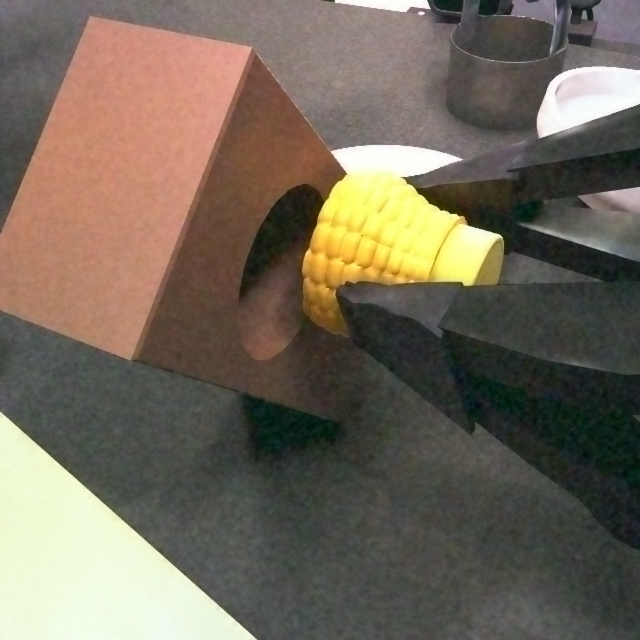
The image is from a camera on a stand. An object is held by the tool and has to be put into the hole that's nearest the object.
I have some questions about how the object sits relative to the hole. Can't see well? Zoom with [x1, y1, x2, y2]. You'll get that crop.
[150, 60, 520, 430]
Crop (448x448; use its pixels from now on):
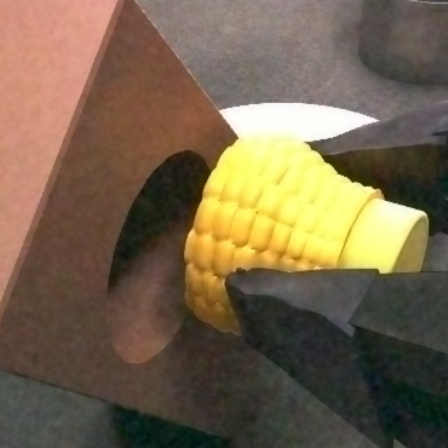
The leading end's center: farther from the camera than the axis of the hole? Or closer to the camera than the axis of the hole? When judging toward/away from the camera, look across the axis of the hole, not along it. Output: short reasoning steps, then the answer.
Leading end at [229, 226], hole at [165, 259]
Gap along the axis ≈ 5.2 mm
Pushed straight in, it lands at [205, 219]
Its miss has a component of 27.1 px farther from the camera
Scale that way ≈ 2.11 px/mm
Offset = 27.1 / 2.11 = 12.8 mm
Final answer: Farther
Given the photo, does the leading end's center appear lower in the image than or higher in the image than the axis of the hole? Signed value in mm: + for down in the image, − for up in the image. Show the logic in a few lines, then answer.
Leading end at [229, 226], hole at [165, 259]
Gap along the axis ≈ 5.2 mm
Pushed straight in, it lands at [205, 219]
Its miss has a component of 49.3 px up in the image
Scale that way ≈ 5.21 px/mm
Offset = 49.3 / 5.21 = 9.5 mm
Final answer: -9.5
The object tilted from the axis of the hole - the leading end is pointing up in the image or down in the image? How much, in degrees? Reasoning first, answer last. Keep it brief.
Leading end at [229, 226]
20 mm back along its center line: [322, 255]
If it were straight, that would be at [323, 253]
The difference has a component of 2.4 px down in the image
At about 5.32 px/mm, that's 2.4 / 5.32 = 0.5 mm
Its rear end leans asin(0.5 / 20) = 1° that way, so its leading end points up in the image
Final answer: 1 degree up
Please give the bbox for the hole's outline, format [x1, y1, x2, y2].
[106, 151, 215, 363]
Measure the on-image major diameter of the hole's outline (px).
221
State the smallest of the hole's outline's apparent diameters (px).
92
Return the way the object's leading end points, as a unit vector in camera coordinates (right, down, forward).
[-0.88, -0.31, 0.36]
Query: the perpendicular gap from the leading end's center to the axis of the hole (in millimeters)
16.0
